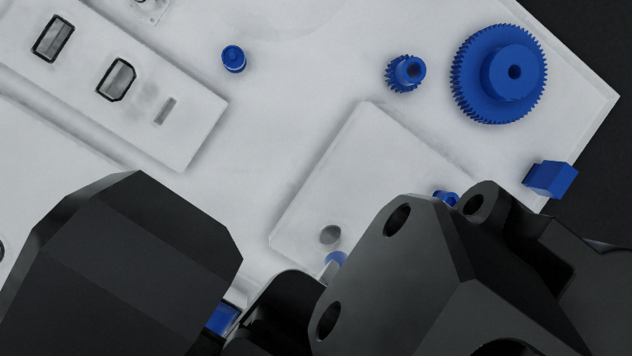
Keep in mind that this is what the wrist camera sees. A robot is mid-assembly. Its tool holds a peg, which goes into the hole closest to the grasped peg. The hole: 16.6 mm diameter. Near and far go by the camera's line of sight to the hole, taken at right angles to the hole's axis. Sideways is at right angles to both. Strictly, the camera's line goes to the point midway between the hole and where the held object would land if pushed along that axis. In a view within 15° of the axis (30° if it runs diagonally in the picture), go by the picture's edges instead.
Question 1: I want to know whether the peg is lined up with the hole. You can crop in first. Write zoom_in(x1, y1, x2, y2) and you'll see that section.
zoom_in(280, 210, 390, 320)
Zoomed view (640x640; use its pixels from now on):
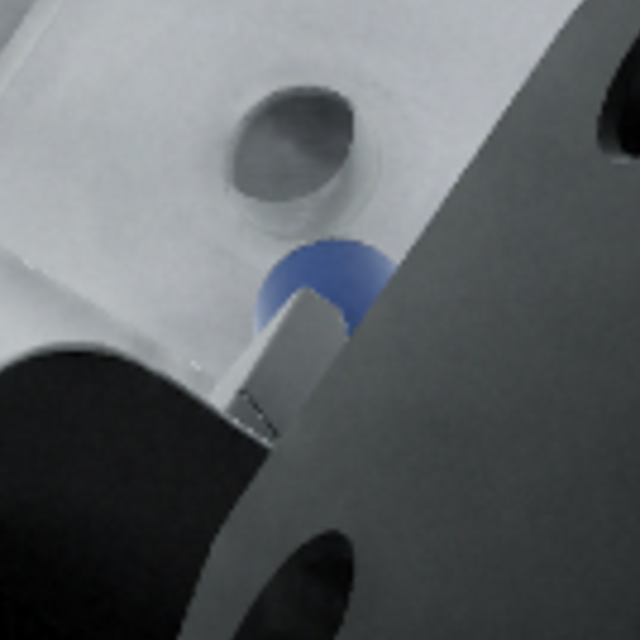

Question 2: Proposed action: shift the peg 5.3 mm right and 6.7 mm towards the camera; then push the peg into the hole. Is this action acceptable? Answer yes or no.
No. Swing the peg's rear end 6° right, pivoting on its leading end. Then make that move, and slide it straight in.
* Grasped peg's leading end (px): (333, 314)
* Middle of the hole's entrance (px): (303, 164)
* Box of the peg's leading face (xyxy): [253, 236, 413, 390]
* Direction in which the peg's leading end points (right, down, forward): [-0.05, -0.16, 0.99]
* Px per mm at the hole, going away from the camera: 9.0
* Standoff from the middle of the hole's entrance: 21.2 mm
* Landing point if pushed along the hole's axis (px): (292, 242)
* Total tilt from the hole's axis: 6°
